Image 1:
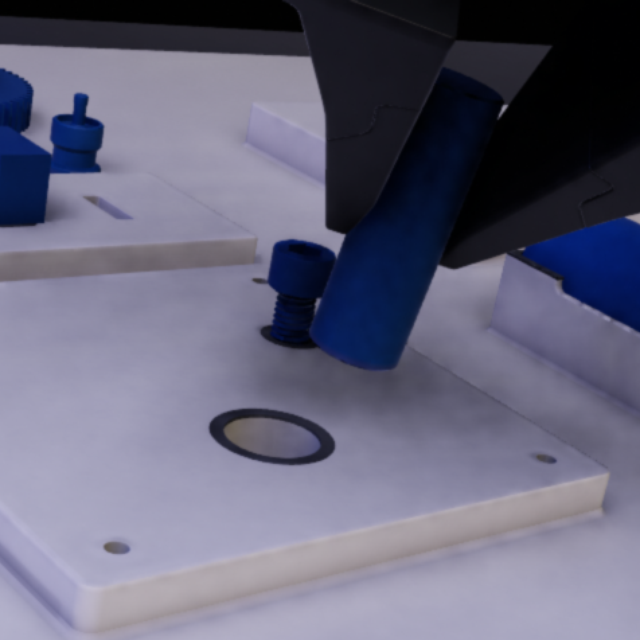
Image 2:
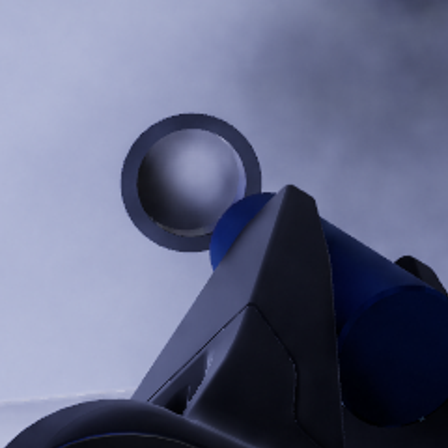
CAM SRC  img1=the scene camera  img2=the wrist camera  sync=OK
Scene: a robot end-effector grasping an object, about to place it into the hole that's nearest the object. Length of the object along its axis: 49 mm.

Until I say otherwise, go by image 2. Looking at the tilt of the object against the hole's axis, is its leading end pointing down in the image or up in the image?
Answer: up
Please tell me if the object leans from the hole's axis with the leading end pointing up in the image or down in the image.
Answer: up
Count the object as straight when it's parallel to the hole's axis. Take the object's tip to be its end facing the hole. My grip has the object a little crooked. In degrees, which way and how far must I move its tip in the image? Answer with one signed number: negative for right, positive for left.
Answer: -8°
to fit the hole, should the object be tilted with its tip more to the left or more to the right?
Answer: right
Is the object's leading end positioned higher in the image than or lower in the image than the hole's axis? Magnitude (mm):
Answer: 7 mm lower
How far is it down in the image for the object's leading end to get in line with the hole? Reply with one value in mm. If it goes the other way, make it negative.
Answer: -7
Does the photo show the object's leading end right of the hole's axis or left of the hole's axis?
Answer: right
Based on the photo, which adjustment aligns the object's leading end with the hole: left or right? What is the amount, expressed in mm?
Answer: 8 mm left
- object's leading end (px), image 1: [352, 349]
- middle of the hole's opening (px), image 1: [272, 435]
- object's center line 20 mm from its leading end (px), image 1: [394, 244]
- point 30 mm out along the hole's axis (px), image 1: [301, 275]
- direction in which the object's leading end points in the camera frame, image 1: [-0.37, 0.87, 0.33]
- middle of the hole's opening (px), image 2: [192, 183]
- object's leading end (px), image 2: [262, 246]
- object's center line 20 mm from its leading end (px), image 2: [310, 284]
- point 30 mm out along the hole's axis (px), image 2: [218, 206]
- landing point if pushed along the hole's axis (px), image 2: [242, 228]
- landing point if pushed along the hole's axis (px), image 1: [333, 448]
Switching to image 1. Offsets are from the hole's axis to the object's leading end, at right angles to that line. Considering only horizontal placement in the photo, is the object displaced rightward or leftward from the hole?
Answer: It's displaced rightward.
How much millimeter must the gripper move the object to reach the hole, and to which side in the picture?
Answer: 11 mm to the left
